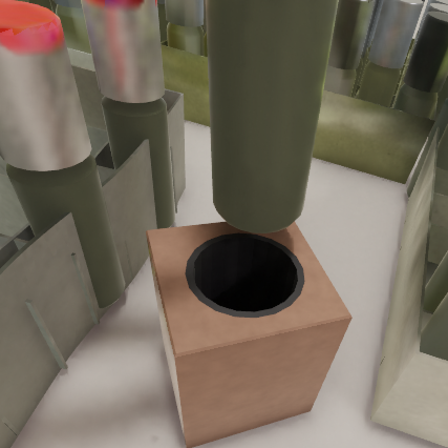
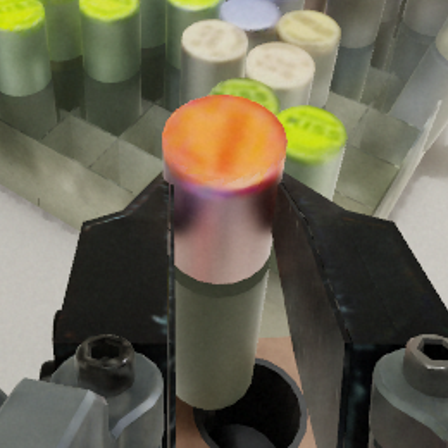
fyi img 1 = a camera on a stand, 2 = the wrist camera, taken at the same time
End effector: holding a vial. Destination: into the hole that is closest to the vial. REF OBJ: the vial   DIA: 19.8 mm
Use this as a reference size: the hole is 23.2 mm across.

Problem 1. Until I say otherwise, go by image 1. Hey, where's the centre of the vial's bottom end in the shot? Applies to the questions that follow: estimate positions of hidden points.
(258, 208)
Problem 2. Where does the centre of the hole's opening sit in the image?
(246, 271)
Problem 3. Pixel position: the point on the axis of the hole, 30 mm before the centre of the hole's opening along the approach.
(259, 141)
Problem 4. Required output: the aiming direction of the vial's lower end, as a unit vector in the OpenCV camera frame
[-0.10, 0.66, 0.74]
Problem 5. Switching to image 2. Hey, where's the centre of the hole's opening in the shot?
(250, 408)
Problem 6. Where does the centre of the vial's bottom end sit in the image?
(208, 370)
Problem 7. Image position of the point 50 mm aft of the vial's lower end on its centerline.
(217, 239)
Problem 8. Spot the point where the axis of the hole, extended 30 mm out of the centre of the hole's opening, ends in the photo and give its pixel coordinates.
(263, 340)
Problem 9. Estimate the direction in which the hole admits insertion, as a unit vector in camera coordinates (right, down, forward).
[-0.01, 0.74, 0.67]
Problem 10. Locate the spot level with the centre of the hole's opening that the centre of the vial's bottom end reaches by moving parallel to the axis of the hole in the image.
(206, 390)
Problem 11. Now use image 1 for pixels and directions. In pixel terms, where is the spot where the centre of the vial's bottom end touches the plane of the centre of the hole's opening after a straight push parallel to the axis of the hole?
(254, 240)
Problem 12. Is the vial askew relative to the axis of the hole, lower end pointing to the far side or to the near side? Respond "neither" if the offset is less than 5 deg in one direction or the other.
neither
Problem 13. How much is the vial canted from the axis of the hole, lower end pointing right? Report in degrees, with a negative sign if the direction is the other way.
+2
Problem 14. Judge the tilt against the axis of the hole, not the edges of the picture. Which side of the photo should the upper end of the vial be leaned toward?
The right.
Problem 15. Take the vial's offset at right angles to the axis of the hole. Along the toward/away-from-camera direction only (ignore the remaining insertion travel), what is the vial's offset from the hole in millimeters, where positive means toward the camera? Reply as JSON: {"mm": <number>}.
{"mm": -10.8}
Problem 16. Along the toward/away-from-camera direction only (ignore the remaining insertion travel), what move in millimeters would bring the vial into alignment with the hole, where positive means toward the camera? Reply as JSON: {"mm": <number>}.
{"mm": 10.8}
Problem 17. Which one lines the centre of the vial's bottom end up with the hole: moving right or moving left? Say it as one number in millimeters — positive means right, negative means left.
-1.2
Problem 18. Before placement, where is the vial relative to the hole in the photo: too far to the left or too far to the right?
It's too far to the right.
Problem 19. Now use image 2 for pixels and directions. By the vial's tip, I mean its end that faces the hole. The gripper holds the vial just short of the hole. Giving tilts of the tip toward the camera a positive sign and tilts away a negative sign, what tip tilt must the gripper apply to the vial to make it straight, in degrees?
+2°
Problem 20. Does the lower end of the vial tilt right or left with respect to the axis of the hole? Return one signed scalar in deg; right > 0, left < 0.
+1
